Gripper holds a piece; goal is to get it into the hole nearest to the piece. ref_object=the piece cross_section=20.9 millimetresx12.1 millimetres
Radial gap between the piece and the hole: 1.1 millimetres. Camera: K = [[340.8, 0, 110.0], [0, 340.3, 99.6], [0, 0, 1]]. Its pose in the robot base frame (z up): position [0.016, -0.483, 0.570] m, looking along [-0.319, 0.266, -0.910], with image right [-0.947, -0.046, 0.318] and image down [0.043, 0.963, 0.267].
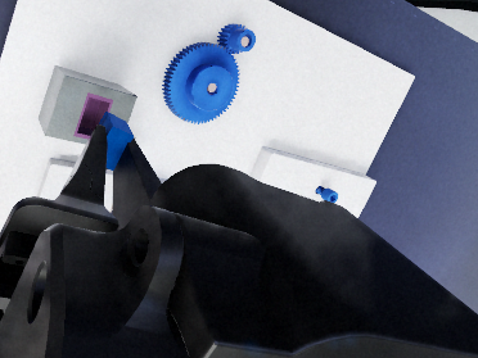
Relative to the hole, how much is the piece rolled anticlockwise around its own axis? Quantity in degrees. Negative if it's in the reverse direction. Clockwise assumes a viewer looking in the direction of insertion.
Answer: -8
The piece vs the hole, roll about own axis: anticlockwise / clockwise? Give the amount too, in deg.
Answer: clockwise, 8°
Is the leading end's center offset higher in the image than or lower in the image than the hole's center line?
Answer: higher
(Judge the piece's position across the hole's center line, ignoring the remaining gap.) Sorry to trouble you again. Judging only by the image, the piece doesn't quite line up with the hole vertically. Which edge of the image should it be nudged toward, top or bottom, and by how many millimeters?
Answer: Bottom, 2 mm
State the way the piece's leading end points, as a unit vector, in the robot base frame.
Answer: [-0.15, -0.08, -0.98]
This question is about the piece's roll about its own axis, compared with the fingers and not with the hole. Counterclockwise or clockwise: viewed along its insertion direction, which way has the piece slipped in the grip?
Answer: It has slipped clockwise in the grip.
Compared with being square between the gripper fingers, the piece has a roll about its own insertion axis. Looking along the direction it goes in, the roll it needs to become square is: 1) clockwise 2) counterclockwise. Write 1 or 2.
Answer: 2
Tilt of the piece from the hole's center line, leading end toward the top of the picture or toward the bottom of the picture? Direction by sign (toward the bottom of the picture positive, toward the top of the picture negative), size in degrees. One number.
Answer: -4
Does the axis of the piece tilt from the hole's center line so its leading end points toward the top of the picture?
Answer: yes
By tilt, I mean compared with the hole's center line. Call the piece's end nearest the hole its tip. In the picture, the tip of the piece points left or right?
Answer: right
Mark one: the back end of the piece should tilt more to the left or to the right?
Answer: right
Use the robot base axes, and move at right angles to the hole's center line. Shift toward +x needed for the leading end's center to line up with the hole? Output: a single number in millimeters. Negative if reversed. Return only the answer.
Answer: 0
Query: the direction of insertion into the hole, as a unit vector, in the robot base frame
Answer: [0.00, 0.00, -1.00]
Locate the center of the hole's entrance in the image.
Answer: (93, 117)
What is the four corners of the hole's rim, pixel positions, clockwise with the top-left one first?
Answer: (89, 97), (110, 103), (98, 137), (76, 132)
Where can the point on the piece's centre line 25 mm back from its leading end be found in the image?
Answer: (112, 148)
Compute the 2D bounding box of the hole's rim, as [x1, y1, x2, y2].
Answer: [76, 97, 110, 137]
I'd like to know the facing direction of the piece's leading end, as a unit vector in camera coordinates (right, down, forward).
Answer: [-0.16, -0.35, 0.92]
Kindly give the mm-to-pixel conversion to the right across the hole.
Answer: 1.6
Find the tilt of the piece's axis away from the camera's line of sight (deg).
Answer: 26°
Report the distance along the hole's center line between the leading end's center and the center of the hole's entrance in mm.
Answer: 21 mm
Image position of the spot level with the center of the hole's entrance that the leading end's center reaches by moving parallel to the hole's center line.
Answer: (94, 114)
